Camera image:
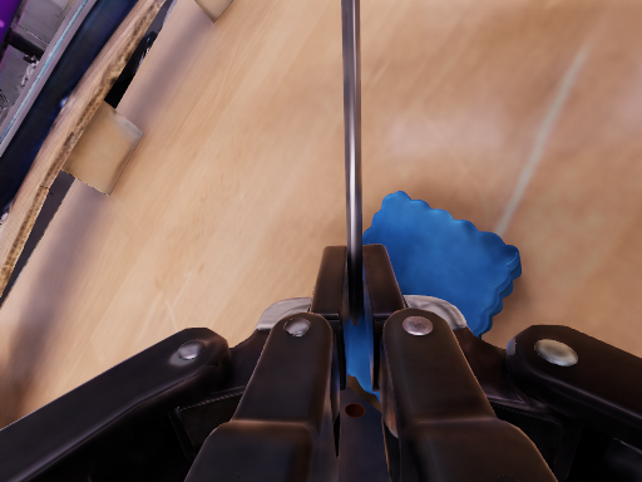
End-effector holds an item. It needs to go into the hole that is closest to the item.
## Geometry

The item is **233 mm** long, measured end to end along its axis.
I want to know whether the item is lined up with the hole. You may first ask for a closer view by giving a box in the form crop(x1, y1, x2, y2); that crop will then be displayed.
crop(190, 200, 460, 470)
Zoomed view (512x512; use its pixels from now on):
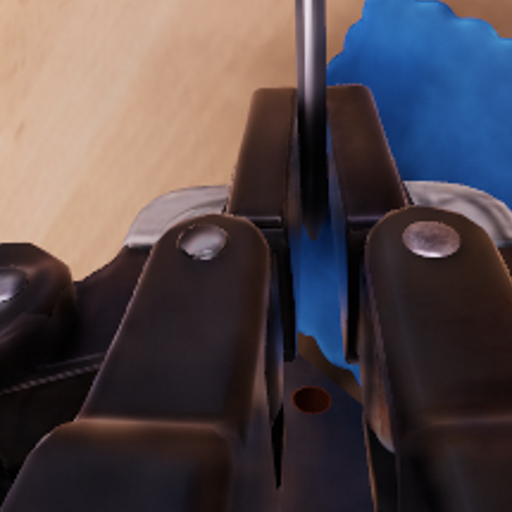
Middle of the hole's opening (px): [311, 399]
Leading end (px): [313, 237]
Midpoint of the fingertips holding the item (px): [313, 143]
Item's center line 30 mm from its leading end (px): [307, 60]
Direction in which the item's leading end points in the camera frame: [0.06, 0.96, 0.26]
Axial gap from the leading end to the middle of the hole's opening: 28.5 mm
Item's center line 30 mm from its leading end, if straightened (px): [317, 57]
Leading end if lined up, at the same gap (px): [315, 243]
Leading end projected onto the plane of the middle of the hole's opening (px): [310, 391]

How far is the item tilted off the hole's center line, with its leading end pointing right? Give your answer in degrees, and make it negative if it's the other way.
3

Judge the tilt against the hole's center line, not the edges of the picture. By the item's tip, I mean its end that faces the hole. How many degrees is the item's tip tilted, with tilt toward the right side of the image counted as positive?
3°

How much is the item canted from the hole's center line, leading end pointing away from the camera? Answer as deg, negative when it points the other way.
5

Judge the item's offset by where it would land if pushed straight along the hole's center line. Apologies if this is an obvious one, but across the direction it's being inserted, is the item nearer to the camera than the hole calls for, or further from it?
further

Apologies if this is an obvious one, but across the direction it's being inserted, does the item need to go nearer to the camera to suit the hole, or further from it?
nearer
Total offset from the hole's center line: 2.0 mm
